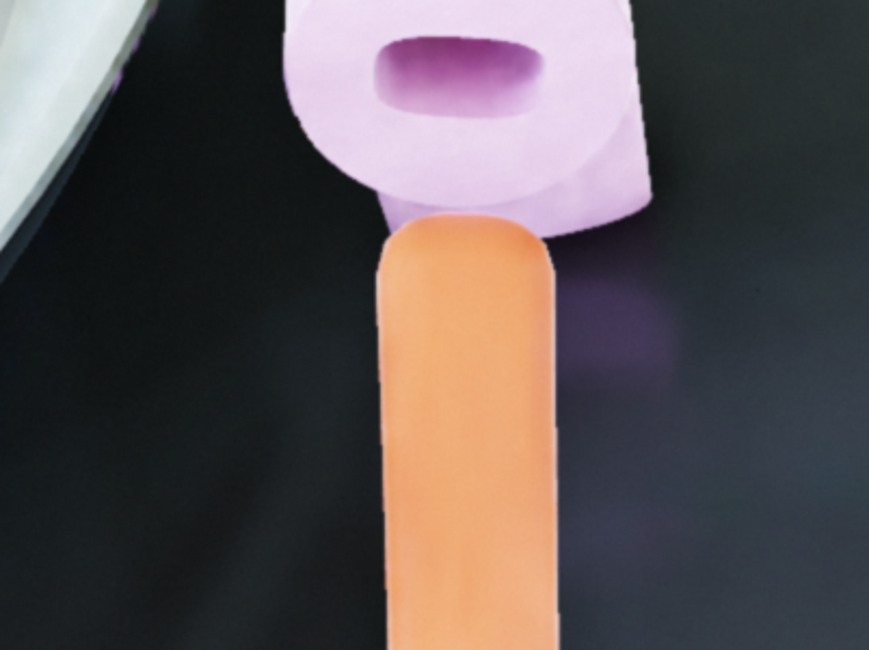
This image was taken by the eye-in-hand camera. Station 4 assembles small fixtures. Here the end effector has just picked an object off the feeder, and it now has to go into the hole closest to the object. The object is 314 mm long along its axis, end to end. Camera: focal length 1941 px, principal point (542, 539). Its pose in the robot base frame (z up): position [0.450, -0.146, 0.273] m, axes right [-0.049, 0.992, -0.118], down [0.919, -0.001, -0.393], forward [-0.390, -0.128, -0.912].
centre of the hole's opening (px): (461, 78)
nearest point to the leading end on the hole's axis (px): (467, 220)
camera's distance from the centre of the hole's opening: 20.0 cm
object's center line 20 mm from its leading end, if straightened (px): (471, 379)
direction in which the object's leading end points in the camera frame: [-0.03, -0.95, 0.30]
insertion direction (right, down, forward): [-0.05, -0.79, 0.61]
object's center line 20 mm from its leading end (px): (468, 420)
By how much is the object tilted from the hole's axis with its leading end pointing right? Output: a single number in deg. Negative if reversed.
+1
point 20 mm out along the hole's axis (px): (467, 215)
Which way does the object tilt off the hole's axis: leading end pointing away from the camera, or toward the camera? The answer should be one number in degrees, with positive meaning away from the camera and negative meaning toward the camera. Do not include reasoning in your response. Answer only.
-20
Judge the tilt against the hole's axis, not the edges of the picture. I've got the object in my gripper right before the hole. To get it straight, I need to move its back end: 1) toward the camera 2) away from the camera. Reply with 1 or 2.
1
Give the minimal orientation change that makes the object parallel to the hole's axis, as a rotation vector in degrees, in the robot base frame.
[2, -20, 4]
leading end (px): (464, 221)
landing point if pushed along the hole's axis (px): (458, 79)
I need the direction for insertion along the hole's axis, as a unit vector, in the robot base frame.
[-0.96, -0.13, -0.24]
